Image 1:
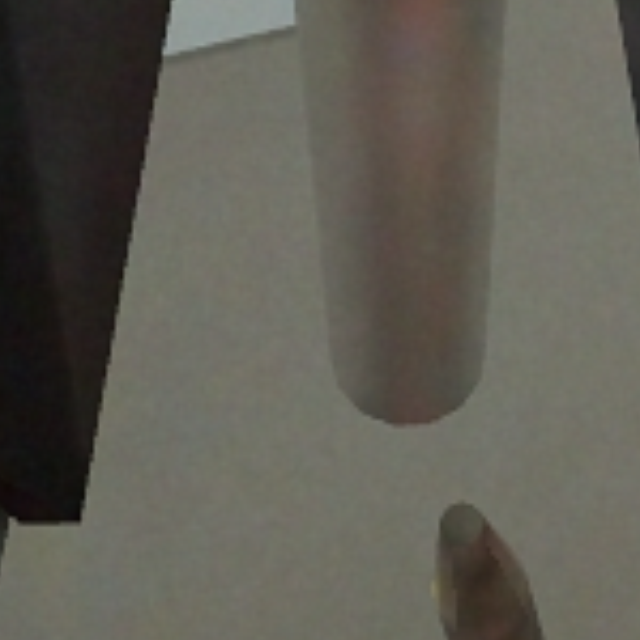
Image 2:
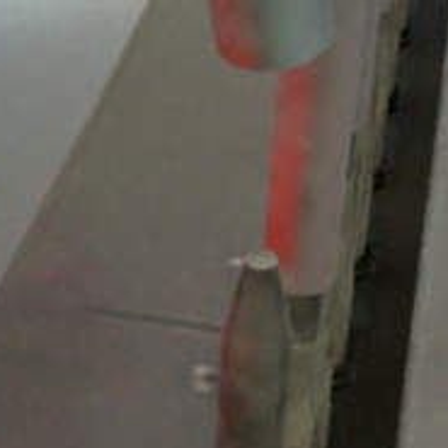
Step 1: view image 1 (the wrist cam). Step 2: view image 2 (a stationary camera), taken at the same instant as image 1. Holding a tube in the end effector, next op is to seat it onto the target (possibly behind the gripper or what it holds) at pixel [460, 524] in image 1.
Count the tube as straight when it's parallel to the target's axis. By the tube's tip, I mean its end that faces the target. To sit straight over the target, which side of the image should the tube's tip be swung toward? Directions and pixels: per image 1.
Right
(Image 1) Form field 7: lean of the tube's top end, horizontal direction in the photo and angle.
Right, 6°
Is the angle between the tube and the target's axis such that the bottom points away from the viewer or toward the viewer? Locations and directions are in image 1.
Away
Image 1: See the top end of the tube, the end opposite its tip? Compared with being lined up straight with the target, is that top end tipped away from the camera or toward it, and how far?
Toward the camera, 11 degrees.
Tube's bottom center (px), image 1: [407, 349]
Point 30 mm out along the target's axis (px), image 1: [404, 334]
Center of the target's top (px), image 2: [261, 259]
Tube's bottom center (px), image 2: [274, 36]
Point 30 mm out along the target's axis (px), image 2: [275, 18]
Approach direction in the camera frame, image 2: [-0.12, 0.71, 0.69]
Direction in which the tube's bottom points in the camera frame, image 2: [0.07, 0.63, 0.77]
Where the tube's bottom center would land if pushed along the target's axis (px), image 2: [260, 258]
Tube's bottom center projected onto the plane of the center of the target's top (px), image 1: [460, 525]
